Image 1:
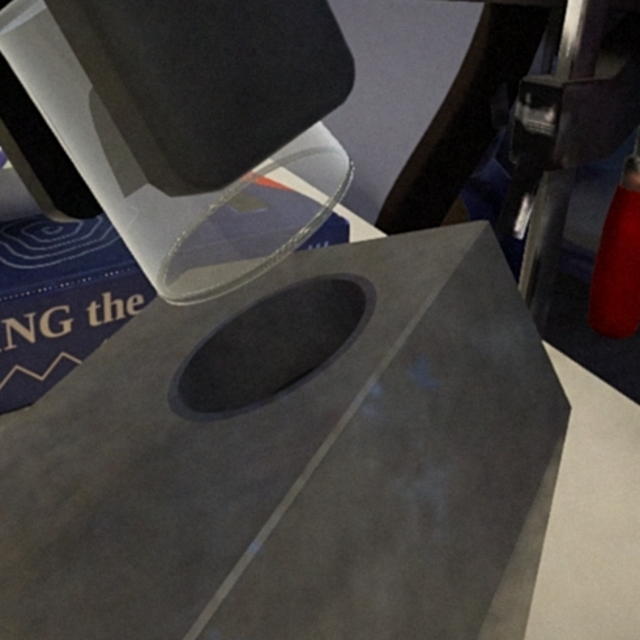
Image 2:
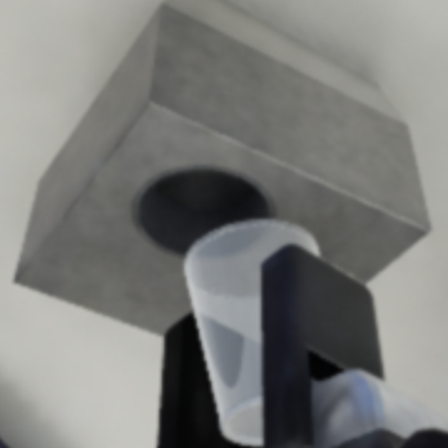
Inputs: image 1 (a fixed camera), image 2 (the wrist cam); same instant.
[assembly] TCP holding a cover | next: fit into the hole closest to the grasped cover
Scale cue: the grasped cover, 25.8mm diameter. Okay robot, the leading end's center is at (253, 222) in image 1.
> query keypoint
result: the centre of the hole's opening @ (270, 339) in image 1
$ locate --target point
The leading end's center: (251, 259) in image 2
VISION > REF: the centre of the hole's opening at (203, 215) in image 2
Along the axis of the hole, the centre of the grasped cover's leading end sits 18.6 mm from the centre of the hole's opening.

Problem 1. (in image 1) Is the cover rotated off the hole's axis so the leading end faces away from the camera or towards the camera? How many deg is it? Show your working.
If it were straight, the cover would be seen about 75° from end-on
It's seen about 70° from end-on
Its tail end leans 75 - 70 = 5° towards the camera, so its leading end points away from the camera
So: Away, 5°
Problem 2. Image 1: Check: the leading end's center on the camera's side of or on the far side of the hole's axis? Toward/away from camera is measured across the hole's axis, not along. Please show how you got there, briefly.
Image 1: leading end at (253, 222), hole at (270, 339)
Image 2: leading end at (251, 259), hole at (203, 215)
Let g be the gap along the axis, d the offset away from image 1's camera, and s the offset to the right in image 1
s ≈ 5.3 mm
In image 1 it looks 12.0 mm out along the axis: 0.92 g + 0.4 d - 0.01 s = 12.0
In image 2 it looks 9.5 mm across the axis (right is positive): -0.92 d - 0.38 s = 9.5
Solving: g = 18.5 mm, d = -12.5 mm
So: Camera's side
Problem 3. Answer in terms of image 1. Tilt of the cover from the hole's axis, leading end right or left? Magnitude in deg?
Right, 7°
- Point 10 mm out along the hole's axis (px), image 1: (234, 279)
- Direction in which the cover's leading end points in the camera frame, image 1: [0.54, 0.75, 0.38]
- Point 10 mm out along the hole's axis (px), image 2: (202, 252)
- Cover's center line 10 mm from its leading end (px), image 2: (258, 306)
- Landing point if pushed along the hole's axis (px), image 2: (250, 187)
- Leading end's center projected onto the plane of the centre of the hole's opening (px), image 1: (327, 355)
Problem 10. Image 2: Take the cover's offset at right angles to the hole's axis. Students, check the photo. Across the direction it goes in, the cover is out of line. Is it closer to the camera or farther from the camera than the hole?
Closer
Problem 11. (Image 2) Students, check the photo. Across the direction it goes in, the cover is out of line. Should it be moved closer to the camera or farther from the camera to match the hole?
Farther
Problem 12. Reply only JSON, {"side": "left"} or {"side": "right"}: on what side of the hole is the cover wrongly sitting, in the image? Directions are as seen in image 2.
{"side": "right"}
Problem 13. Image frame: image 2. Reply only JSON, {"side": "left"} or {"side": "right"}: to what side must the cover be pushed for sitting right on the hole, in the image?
{"side": "left"}
